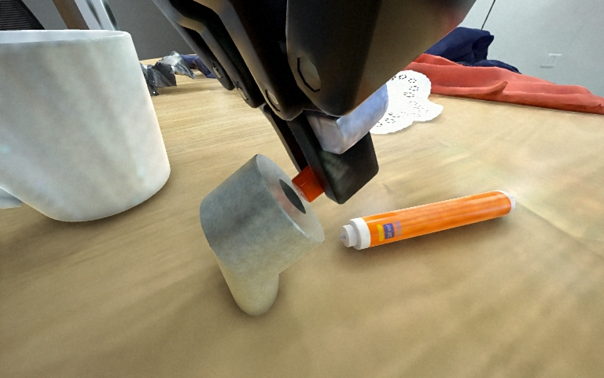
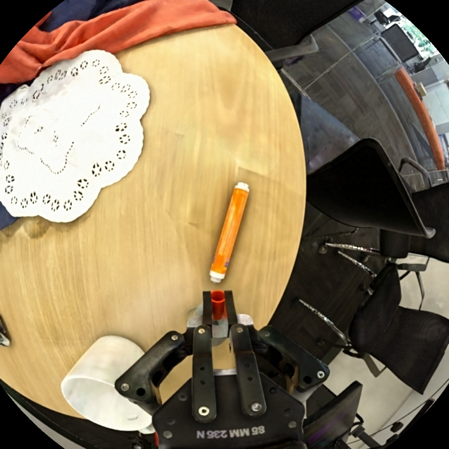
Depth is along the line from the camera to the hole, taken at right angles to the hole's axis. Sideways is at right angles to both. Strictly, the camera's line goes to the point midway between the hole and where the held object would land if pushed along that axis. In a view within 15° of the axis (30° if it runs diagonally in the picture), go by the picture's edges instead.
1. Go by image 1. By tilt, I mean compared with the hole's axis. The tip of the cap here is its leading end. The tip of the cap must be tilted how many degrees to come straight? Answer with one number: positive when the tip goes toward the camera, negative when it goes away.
-19°
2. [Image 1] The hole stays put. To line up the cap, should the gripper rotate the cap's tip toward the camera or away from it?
Rotate the tip 19° away from the camera.
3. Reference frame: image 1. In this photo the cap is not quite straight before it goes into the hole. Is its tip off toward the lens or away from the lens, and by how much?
Toward the lens, 19°
